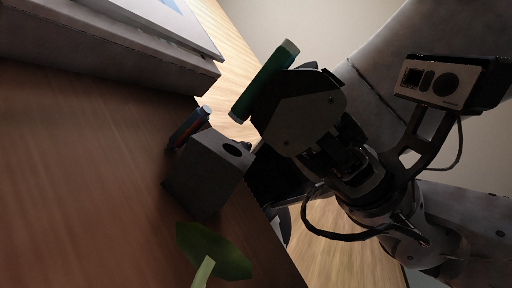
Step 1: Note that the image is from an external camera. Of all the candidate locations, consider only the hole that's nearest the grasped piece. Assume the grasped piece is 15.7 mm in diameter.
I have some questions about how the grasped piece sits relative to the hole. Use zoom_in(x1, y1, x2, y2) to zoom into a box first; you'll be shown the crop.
zoom_in(160, 10, 330, 180)
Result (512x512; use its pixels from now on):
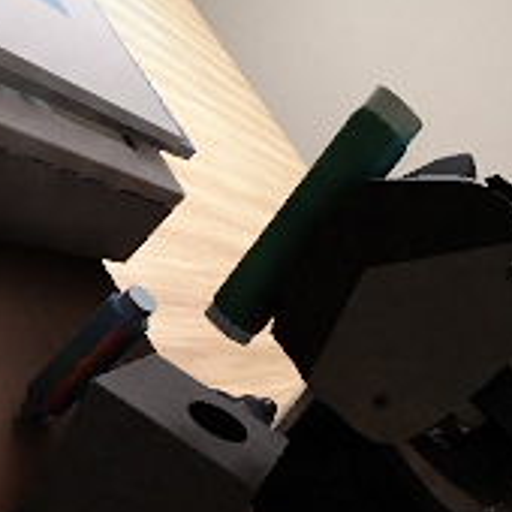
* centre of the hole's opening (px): (218, 421)
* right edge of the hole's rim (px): (248, 438)
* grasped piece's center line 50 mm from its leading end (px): (351, 168)
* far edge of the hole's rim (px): (224, 409)
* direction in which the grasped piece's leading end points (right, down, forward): [-0.63, 0.73, 0.26]
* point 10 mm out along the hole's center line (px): (235, 393)
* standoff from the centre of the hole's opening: 27.0 mm
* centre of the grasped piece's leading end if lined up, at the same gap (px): (265, 343)
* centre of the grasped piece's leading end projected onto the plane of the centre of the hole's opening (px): (179, 410)
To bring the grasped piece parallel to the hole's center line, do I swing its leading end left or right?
right
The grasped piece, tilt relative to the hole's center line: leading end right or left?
left
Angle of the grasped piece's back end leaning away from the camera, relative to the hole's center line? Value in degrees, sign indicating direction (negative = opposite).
3
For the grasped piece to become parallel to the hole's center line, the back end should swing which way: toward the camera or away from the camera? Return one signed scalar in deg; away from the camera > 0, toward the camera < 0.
-3
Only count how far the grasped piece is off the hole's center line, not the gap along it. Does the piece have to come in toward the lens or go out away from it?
out
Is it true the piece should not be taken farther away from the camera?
No
